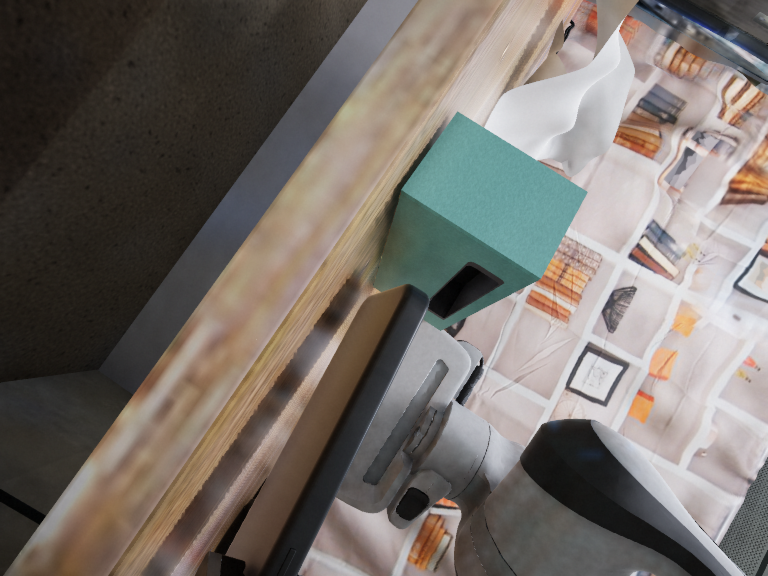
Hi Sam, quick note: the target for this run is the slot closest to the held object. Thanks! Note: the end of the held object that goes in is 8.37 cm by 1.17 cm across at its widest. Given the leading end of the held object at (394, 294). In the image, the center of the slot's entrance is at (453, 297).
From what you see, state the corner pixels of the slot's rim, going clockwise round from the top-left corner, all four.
(424, 305), (468, 263), (500, 283), (444, 318)
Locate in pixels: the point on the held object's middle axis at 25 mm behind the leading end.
(371, 337)
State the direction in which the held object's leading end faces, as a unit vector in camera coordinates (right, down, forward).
[0.46, -0.86, 0.23]
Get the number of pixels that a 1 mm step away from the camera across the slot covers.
0.7
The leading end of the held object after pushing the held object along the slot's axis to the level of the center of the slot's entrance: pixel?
(409, 271)
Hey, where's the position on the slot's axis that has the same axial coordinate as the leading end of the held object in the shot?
(438, 321)
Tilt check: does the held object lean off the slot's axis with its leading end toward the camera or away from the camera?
Toward
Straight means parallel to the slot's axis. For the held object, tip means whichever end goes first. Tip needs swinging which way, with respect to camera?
Away from the camera.
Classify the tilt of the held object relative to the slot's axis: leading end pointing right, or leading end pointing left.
Left
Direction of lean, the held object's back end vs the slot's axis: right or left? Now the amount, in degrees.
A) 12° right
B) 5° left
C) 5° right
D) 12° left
C
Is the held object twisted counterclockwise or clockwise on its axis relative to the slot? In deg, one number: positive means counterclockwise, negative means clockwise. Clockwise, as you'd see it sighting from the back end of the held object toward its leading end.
-13
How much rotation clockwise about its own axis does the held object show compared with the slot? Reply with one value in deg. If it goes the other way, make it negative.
13
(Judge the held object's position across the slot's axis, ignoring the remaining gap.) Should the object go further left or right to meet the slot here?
right
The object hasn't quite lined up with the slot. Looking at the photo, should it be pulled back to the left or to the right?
It should be pulled back to the right.
